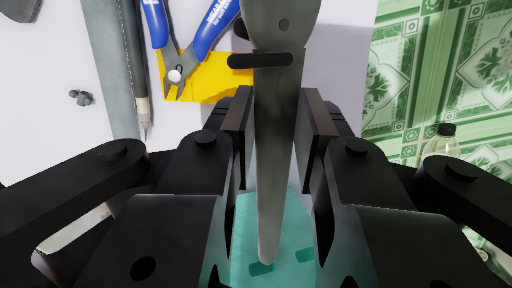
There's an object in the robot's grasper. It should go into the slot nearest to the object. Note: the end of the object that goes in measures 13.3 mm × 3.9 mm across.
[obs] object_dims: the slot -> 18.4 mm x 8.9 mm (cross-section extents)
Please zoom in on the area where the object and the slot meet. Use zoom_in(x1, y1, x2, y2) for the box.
zoom_in(210, 178, 320, 288)
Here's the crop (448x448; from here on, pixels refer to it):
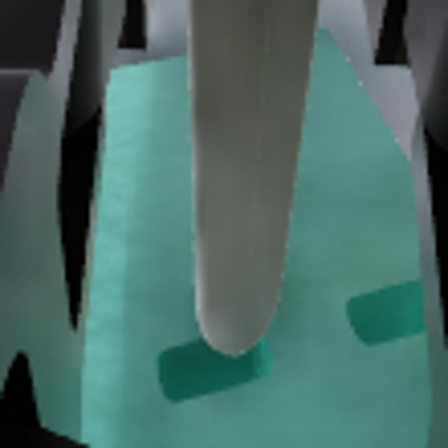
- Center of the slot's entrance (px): (214, 363)
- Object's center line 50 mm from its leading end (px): (247, 94)
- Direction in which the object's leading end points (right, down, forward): [0.00, 0.88, 0.48]
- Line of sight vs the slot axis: 29°
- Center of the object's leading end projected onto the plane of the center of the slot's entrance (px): (233, 393)

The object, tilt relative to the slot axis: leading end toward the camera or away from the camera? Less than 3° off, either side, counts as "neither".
neither

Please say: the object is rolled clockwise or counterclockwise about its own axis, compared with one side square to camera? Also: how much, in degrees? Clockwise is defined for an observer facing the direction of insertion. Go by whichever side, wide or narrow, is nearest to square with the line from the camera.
Counterclockwise, 25°

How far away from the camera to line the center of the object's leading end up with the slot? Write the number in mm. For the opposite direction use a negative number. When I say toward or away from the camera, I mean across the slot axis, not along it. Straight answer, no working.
4.5

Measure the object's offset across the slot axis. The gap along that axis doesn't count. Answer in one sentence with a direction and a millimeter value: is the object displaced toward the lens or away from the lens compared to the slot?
It is displaced 4.5 mm toward the lens.
